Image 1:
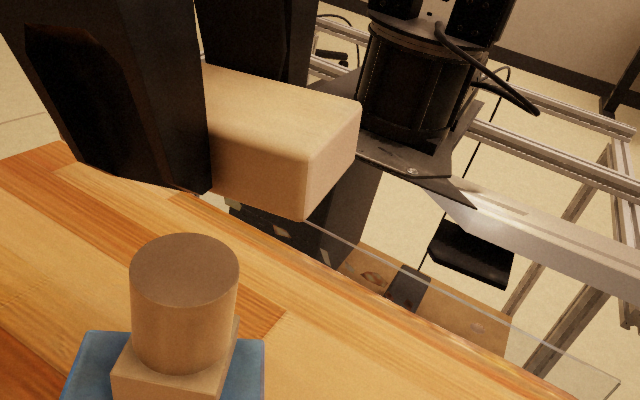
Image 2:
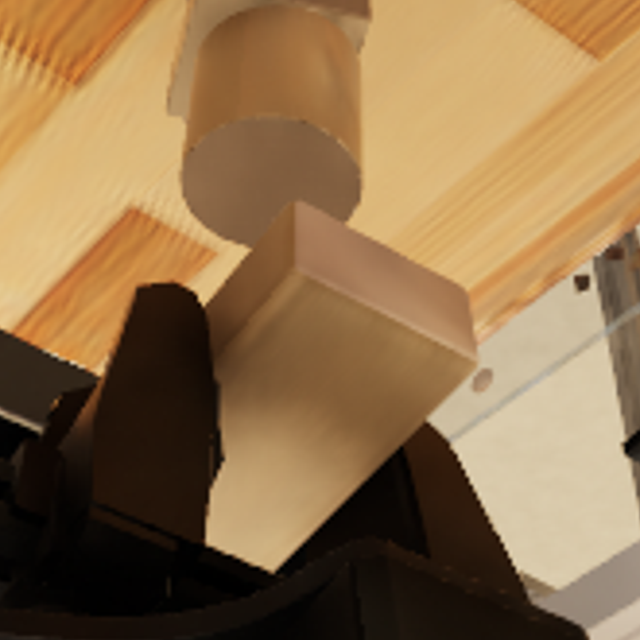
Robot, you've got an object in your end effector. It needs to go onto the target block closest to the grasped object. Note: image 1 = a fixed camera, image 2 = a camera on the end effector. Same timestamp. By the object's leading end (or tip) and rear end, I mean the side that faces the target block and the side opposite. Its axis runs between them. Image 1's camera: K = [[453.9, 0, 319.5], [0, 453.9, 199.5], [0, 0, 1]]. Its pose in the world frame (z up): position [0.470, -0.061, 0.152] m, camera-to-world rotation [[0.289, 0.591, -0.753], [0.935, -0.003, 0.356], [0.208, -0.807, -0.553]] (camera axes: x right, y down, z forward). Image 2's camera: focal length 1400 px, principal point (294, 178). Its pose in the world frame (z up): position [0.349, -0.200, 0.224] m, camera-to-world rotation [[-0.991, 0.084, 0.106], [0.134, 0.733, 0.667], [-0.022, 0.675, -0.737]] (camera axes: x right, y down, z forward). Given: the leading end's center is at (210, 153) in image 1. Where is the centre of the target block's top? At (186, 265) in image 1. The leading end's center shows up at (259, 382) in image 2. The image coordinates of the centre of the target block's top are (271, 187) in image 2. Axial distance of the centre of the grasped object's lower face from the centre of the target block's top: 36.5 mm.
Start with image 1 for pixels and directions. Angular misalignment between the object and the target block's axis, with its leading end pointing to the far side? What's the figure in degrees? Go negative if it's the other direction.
-1

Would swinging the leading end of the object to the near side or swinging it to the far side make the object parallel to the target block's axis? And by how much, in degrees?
far side, 1°

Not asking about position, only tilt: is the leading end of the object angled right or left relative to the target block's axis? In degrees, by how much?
right, 7°

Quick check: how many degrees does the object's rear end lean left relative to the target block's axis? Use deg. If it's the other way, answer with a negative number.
7

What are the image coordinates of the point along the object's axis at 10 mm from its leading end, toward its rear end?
(208, 112)

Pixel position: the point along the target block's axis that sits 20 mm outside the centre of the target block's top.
(189, 207)

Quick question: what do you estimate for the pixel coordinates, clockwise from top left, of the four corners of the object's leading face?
(57, 142), (147, 102), (355, 162), (302, 228)

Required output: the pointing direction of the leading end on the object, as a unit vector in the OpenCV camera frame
[-0.09, 0.82, 0.56]

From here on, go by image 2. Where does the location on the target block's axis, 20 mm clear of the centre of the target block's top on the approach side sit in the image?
(266, 279)

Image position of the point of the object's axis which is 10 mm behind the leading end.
(257, 434)

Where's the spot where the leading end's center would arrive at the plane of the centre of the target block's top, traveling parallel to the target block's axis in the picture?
(268, 204)

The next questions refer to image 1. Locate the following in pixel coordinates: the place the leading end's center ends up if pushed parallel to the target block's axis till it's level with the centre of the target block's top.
(200, 267)
